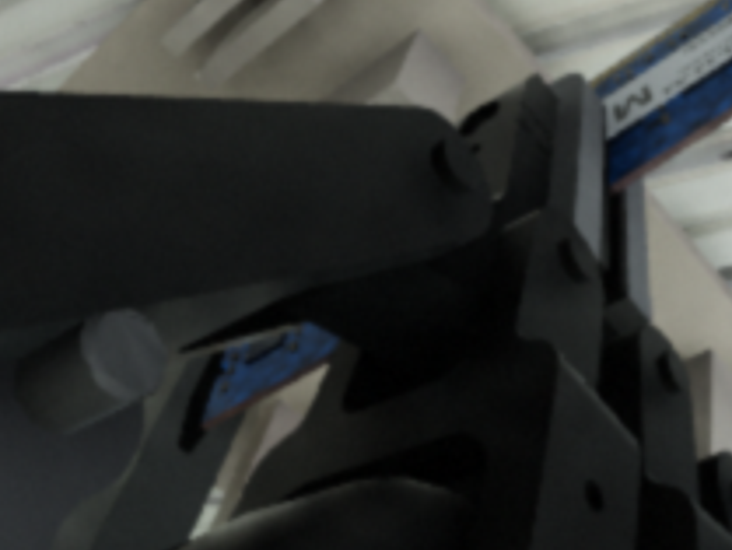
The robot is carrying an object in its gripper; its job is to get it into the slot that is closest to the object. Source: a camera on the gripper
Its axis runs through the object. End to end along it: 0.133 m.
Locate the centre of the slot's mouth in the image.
(215, 383)
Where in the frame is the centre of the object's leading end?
(224, 364)
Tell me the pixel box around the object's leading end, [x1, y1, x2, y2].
[200, 307, 246, 429]
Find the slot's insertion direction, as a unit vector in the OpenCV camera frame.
[-0.71, 0.47, 0.52]
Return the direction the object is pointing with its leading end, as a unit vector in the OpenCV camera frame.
[-0.77, 0.54, 0.34]
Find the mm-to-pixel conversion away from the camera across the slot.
3.9
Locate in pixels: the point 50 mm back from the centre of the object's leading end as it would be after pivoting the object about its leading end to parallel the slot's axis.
(443, 254)
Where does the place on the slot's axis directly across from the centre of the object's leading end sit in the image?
(279, 353)
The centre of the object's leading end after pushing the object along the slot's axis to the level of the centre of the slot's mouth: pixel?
(162, 394)
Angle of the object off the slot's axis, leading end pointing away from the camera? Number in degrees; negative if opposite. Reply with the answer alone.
-11.1
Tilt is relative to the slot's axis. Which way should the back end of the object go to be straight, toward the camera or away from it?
Toward the camera, by 11.1°.
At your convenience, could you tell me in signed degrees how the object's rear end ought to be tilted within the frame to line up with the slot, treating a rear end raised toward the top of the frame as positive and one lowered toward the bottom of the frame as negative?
-3.7°
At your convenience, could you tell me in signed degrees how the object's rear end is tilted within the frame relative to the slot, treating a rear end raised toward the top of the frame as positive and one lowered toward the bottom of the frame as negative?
+3.7°
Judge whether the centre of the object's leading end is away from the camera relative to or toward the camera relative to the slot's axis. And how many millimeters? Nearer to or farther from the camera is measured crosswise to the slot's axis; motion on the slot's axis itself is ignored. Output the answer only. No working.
toward, 12.8 mm
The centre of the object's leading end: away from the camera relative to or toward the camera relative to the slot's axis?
toward
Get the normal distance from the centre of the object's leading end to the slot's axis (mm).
13.0 mm
